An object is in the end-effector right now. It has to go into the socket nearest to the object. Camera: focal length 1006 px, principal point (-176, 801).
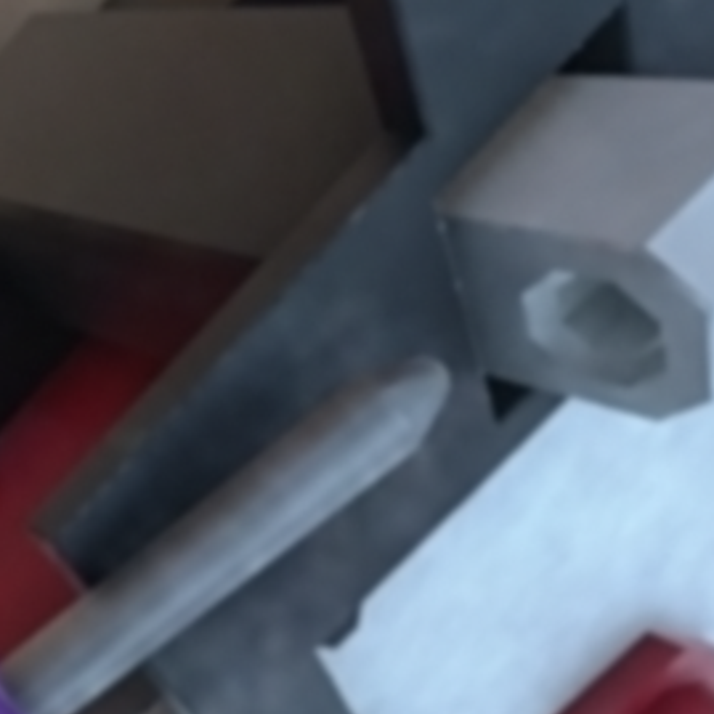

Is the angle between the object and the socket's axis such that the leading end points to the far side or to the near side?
Near side

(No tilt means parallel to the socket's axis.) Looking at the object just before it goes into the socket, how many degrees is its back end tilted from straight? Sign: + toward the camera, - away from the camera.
-5°

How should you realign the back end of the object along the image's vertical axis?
Tilt it down

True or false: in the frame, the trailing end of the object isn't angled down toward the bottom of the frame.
True

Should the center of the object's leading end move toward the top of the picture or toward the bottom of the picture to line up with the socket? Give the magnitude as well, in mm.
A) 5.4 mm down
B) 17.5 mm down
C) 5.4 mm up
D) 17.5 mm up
A

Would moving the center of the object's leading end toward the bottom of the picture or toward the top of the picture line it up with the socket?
Down

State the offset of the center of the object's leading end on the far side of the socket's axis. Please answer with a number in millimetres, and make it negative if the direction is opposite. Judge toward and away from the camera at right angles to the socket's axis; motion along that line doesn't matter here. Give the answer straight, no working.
-6.6

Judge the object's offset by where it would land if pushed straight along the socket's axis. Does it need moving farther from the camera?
Yes.

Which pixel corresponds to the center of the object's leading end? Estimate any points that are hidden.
(437, 371)

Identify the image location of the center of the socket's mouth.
(594, 331)

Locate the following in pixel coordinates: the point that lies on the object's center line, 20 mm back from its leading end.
(177, 576)

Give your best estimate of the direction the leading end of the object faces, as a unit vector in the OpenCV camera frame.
[0.75, -0.60, -0.29]

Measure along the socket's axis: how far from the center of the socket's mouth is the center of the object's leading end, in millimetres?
10.9 mm

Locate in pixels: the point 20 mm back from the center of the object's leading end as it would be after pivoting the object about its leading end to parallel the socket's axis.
(208, 603)
